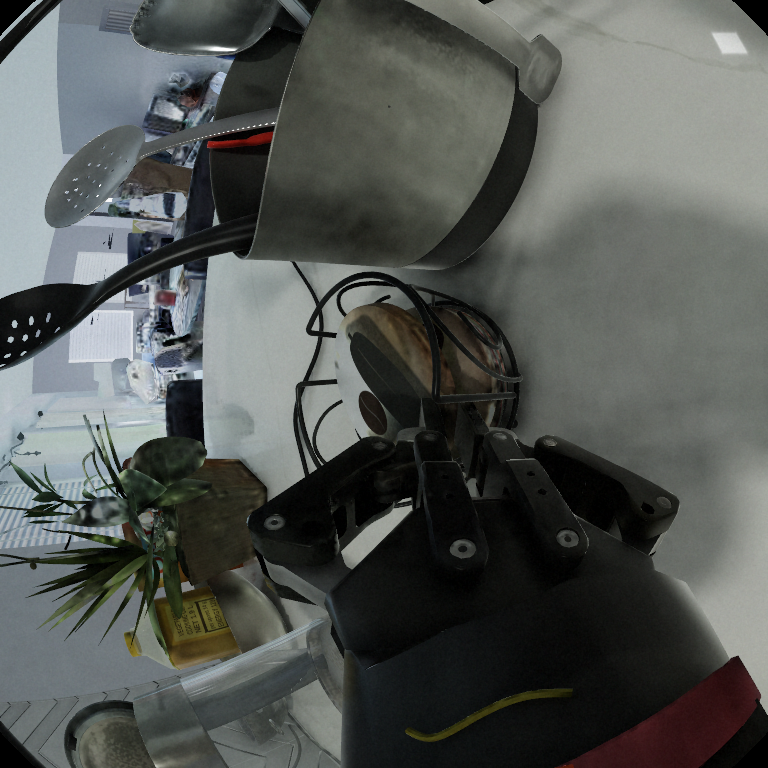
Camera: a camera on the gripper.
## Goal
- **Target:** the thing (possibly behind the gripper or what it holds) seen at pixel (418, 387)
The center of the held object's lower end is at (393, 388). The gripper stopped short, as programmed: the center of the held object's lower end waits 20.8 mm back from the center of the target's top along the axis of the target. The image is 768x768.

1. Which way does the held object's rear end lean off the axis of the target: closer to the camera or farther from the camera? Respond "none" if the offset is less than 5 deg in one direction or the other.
farther
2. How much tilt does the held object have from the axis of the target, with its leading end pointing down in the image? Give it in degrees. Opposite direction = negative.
-15
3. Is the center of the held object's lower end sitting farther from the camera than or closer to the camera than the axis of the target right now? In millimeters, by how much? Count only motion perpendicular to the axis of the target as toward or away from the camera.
farther, 1 mm
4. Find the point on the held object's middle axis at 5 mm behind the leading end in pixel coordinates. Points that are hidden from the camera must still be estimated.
(386, 391)
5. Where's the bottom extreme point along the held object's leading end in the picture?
(416, 466)
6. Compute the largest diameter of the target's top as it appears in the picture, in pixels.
162 px
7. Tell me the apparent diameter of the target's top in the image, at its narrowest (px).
123 px
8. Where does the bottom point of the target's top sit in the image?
(423, 467)
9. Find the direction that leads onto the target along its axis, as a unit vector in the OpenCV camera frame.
[0.72, -0.04, 0.69]
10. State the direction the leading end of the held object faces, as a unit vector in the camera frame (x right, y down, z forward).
[0.78, -0.31, 0.54]
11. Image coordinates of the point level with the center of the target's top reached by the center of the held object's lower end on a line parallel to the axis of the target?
(417, 386)
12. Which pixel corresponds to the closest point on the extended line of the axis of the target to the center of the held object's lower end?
(394, 388)
